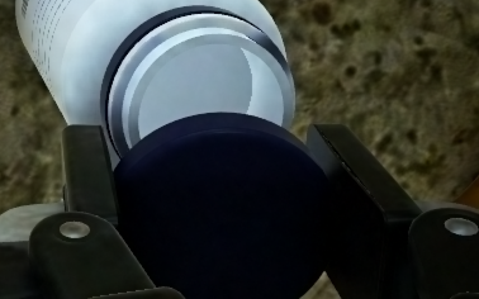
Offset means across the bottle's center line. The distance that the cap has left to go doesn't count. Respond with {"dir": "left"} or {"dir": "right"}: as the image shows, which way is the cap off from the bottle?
{"dir": "left"}
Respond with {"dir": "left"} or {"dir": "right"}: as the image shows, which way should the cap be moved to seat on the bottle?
{"dir": "right"}
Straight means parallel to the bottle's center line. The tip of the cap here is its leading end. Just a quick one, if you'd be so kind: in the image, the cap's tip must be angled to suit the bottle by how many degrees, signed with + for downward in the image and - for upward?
+8°
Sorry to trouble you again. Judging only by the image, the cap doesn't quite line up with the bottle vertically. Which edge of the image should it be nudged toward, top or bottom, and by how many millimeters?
Top, 8.8 mm
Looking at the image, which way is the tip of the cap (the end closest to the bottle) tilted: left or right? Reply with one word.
right
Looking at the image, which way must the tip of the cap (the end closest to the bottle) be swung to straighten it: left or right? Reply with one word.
left
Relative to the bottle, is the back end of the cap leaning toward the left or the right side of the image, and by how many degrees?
Toward the left side, 8 degrees
